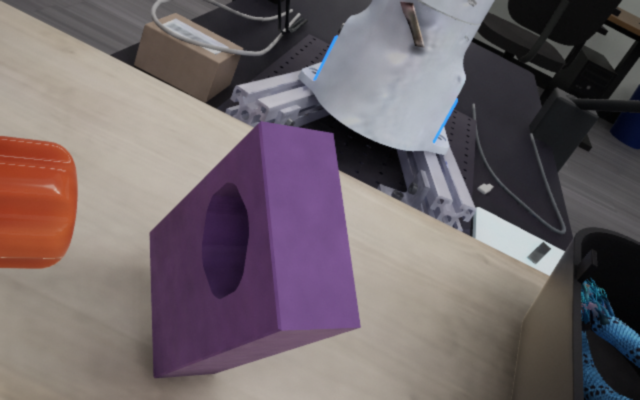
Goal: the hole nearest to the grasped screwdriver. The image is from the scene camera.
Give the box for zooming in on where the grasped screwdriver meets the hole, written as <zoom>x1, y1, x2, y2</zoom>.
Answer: <zoom>0, 60, 340, 400</zoom>
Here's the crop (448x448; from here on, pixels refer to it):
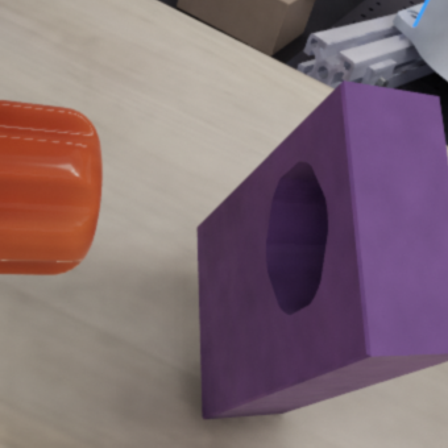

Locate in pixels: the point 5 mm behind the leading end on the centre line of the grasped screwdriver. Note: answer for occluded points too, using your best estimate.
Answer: (60, 191)

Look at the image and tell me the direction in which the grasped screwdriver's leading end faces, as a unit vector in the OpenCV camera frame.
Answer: [0.84, 0.08, 0.54]

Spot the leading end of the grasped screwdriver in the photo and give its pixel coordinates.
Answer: (90, 193)

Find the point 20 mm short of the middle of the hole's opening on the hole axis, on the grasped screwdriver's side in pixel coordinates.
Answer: (201, 233)

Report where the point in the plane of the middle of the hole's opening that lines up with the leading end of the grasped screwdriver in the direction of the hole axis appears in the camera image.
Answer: (307, 208)

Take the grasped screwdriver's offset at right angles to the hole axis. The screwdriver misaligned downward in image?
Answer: No

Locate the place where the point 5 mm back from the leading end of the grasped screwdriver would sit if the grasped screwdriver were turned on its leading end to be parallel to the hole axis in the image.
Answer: (60, 190)

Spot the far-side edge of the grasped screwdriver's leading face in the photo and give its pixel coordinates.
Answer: (77, 193)

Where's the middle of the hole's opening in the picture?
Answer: (294, 237)

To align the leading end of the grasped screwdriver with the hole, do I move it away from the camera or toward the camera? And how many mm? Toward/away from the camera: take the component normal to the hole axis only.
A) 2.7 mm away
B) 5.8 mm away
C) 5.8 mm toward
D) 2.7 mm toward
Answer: B

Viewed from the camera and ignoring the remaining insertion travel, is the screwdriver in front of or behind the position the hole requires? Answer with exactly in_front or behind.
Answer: in_front

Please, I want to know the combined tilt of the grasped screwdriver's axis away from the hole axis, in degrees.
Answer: 1°

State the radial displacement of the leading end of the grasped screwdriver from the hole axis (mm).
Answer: 8.6 mm
